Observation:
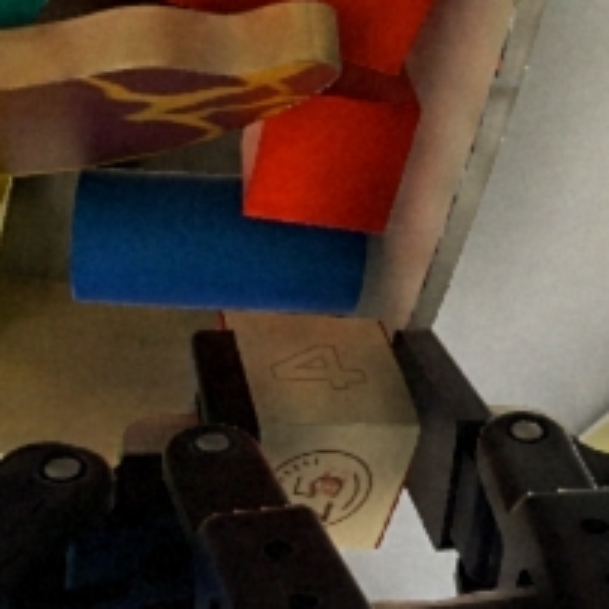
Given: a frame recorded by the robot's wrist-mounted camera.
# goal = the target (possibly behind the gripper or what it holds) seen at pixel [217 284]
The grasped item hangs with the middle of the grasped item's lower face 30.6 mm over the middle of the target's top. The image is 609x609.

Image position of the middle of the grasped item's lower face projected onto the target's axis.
(214, 389)
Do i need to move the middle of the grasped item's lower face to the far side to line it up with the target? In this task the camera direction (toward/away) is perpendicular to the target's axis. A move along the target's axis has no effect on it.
Yes
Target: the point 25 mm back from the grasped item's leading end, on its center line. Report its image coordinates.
(308, 471)
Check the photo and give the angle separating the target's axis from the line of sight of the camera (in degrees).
39°
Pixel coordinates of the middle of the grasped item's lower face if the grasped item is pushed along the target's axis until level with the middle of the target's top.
(278, 273)
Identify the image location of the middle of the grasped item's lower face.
(284, 378)
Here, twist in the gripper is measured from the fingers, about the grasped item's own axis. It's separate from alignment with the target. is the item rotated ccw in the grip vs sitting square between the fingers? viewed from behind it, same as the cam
no
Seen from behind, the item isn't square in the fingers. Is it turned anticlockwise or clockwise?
clockwise
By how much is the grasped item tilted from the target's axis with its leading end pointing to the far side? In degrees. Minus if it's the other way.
6
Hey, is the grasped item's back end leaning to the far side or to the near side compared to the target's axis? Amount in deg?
Near side, 6°
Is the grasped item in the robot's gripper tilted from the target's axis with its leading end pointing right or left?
Left
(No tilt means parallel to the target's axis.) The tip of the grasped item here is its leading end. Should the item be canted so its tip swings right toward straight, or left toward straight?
Right
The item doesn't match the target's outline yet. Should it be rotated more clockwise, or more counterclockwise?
It should be rotated more counterclockwise.
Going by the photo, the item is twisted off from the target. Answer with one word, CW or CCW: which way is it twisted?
CW
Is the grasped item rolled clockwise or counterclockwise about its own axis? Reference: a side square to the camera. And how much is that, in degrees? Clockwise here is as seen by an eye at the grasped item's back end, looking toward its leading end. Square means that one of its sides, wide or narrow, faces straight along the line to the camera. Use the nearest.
Clockwise, 24°
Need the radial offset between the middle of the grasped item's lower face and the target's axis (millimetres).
12.9 mm
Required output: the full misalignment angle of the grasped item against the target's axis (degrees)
9°
